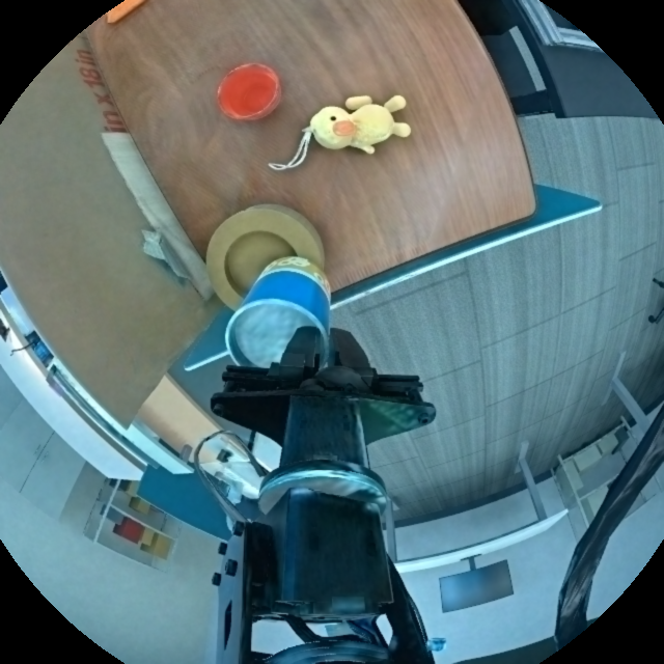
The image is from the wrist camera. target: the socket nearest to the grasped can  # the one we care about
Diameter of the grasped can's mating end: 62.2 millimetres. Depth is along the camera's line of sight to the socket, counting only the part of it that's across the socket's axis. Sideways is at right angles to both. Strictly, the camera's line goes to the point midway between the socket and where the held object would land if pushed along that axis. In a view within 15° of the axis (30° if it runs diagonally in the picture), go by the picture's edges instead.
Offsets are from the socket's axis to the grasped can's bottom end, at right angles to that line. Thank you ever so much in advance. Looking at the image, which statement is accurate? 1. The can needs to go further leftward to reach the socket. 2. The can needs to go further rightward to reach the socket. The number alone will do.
1
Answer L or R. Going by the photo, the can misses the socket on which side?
R
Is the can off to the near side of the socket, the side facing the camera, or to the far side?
far
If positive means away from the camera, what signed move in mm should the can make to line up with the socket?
-3.2 mm
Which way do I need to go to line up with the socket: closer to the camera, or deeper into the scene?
Closer to the camera.
